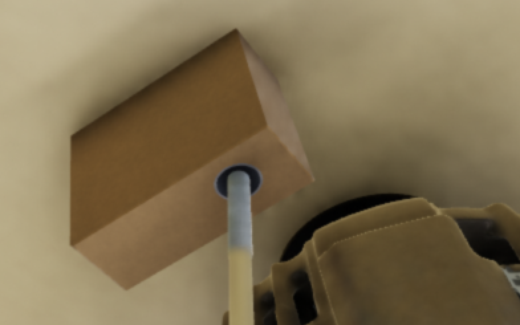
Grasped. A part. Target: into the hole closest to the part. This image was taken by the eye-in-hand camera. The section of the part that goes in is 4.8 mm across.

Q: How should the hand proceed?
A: Tilt the part's rear end 8 deg to the right and 6 deg further from the camera, pivoting on its leading end. Move the part 2 mm further from the camera. Then slide it straight in.
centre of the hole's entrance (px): [238, 182]
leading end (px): [238, 177]
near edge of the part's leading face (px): [236, 168]
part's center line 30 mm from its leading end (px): [240, 278]
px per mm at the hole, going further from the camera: 3.4
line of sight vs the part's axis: 38 deg
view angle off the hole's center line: 43 deg
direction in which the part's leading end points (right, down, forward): [0.04, -0.49, 0.87]
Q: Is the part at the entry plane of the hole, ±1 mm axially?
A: yes
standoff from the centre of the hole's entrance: 1 mm
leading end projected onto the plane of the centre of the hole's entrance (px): [237, 175]
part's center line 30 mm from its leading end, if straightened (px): [265, 284]
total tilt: 10 deg
